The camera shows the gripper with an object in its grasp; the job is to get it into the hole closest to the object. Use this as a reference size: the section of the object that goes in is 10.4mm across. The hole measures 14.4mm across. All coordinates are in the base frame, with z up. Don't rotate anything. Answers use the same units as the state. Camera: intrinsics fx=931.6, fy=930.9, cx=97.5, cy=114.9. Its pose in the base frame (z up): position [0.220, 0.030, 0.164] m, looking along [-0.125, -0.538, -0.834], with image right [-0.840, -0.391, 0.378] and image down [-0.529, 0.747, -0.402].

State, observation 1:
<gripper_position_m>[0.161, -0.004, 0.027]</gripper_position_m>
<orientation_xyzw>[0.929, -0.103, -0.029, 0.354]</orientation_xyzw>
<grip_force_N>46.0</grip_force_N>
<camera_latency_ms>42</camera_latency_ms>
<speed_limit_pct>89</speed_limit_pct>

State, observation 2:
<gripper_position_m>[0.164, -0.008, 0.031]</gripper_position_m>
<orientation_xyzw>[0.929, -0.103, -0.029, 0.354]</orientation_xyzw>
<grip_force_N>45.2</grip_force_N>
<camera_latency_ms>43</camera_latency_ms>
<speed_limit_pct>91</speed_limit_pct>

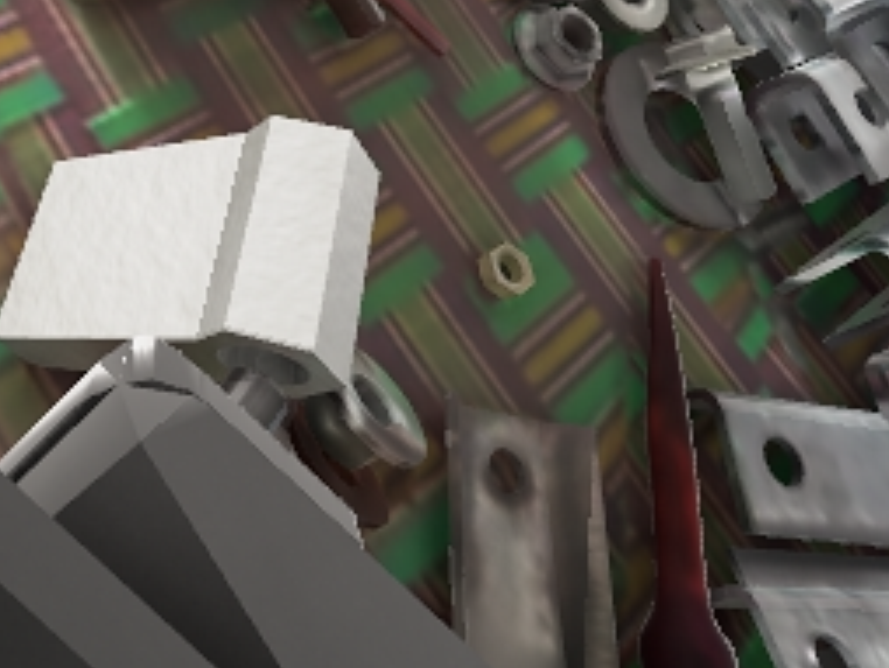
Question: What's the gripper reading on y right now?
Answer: -0.008

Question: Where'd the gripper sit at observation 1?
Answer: [0.161, -0.004, 0.027]
